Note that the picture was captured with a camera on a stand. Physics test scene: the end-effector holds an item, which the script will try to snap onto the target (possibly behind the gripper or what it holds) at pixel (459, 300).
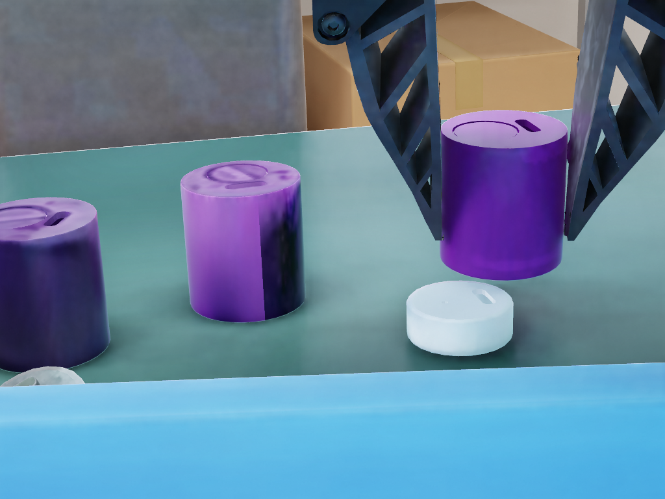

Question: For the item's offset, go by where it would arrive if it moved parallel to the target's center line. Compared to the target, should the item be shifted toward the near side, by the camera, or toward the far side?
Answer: Toward the near side, 15.4 mm.
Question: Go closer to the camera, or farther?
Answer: Closer.
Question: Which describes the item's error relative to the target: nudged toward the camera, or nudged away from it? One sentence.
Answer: It's nudged away from the camera.
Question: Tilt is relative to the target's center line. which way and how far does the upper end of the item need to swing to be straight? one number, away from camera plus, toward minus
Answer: +1.9°
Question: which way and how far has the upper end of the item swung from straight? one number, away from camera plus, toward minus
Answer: -1.9°
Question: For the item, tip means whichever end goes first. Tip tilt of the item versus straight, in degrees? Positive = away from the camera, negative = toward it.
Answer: +1.9°
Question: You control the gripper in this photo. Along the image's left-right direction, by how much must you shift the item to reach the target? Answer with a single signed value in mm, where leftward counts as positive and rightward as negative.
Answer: +9.0 mm
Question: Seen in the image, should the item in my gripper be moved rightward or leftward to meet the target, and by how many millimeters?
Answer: Leftward, 9.0 mm
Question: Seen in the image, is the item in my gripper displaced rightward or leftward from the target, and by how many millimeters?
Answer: Rightward, 9.0 mm
